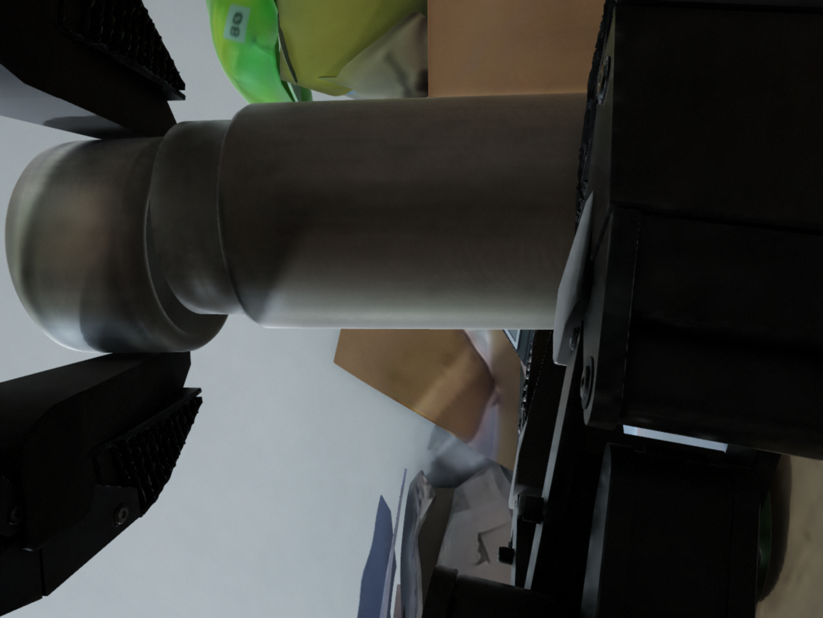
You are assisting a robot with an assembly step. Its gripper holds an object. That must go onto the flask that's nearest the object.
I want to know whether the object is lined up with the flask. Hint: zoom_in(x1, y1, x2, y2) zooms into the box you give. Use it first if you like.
zoom_in(0, 80, 370, 450)
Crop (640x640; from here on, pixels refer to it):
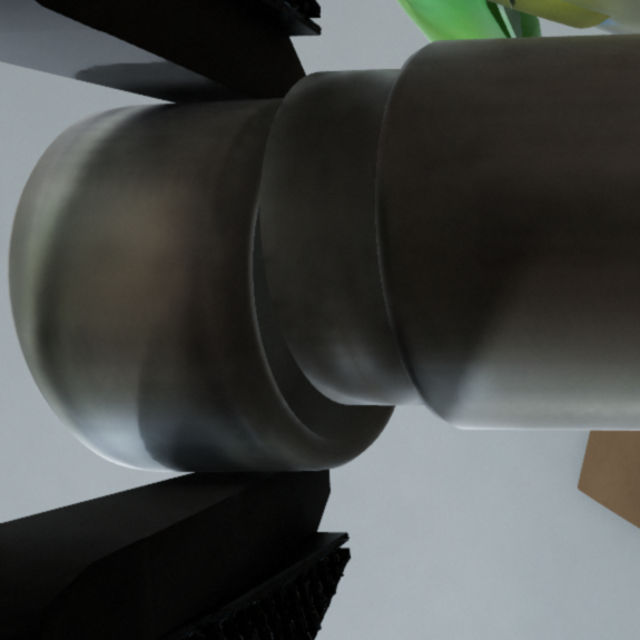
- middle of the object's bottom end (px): [342, 287]
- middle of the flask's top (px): [347, 242]
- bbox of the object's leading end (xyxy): [234, 99, 415, 466]
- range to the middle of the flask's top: 17.0 cm
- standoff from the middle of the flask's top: 3 mm
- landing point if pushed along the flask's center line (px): [358, 287]
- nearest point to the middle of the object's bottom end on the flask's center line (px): [331, 243]
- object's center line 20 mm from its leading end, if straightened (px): [230, 289]
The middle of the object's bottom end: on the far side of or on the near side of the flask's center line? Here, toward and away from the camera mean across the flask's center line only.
far side
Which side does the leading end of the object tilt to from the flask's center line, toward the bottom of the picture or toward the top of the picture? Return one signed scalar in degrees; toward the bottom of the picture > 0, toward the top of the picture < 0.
0
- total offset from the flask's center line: 8 mm
